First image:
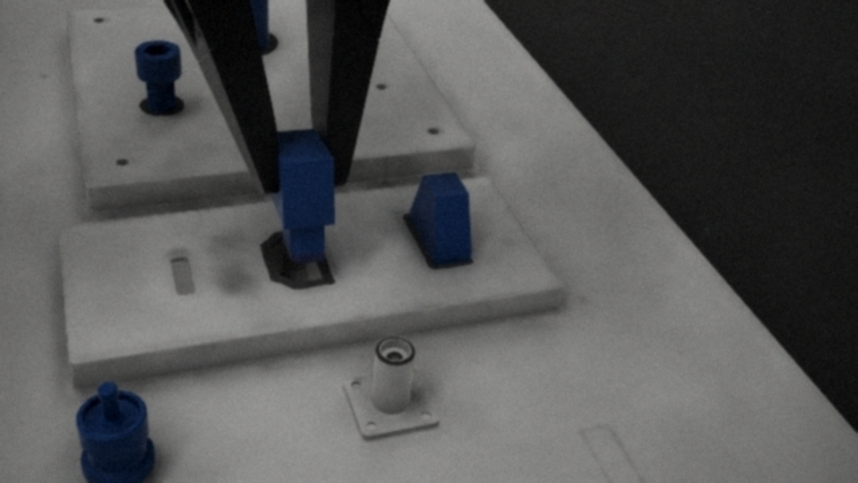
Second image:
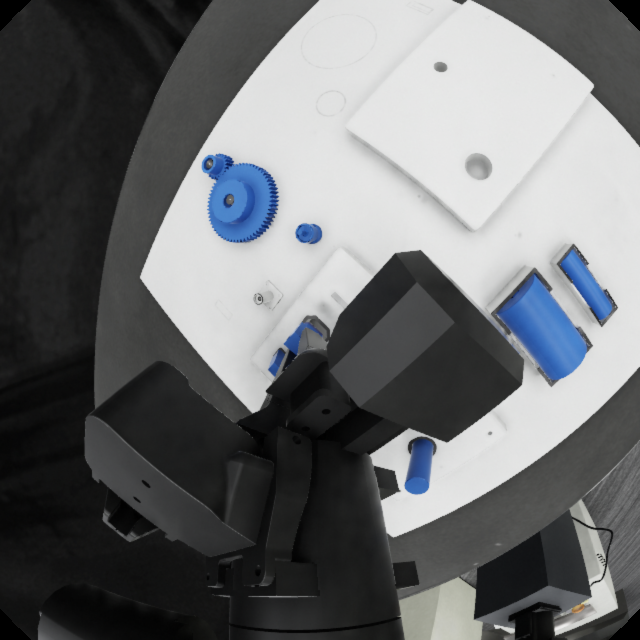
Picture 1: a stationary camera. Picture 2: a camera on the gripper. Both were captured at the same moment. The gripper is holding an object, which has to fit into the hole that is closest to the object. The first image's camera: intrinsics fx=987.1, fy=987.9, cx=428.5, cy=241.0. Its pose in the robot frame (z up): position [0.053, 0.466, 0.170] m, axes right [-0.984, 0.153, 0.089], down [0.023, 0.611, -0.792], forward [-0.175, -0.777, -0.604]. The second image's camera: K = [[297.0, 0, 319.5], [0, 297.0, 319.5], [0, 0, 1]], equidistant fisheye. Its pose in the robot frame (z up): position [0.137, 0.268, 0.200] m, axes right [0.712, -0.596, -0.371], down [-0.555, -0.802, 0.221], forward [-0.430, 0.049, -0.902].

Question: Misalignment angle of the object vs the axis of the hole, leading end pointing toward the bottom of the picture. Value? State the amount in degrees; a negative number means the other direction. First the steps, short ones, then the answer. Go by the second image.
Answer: Leading end at (312, 331)
10 mm back along its center line: (308, 338)
If it were straight, that would be at (306, 335)
The difference has a component of 2.0 px toward the bottom of the picture
At about 1.45 px/mm, that's 2.0 / 1.45 = 1.4 mm
Its back end leans asin(1.4 / 10) = 8° that way, so its leading end points toward the top of the picture
Answer: -8
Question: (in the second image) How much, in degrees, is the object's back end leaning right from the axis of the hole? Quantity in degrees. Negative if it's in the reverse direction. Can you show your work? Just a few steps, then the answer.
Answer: Leading end at (312, 331)
10 mm back along its center line: (308, 338)
If it were straight, that would be at (306, 335)
The difference has a component of 2.1 px right
At about 1.39 px/mm, that's 2.1 / 1.39 = 1.5 mm
Its back end leans asin(1.5 / 10) = 9° that way, so its leading end points left
Answer: 9
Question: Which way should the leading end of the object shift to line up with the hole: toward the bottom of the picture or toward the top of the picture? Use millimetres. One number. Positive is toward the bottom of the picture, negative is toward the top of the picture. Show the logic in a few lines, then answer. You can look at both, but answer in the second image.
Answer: Leading end at (312, 331), hole at (316, 329)
Gap along the axis ≈ 3.5 mm
Pushed straight in, it lands at (314, 330)
Its miss has a component of 1.4 px toward the bottom of the picture
Scale that way ≈ 1.38 px/mm
Offset = 1.4 / 1.38 = 1.0 mm
Answer: -1.0
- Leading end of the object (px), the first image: (302, 247)
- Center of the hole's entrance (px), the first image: (295, 258)
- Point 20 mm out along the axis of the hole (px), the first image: (295, 191)
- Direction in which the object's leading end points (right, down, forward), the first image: [-0.03, 0.90, 0.44]
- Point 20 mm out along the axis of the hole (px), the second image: (304, 337)
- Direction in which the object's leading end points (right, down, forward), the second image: [0.22, -0.36, 0.90]
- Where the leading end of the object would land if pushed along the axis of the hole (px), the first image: (302, 258)
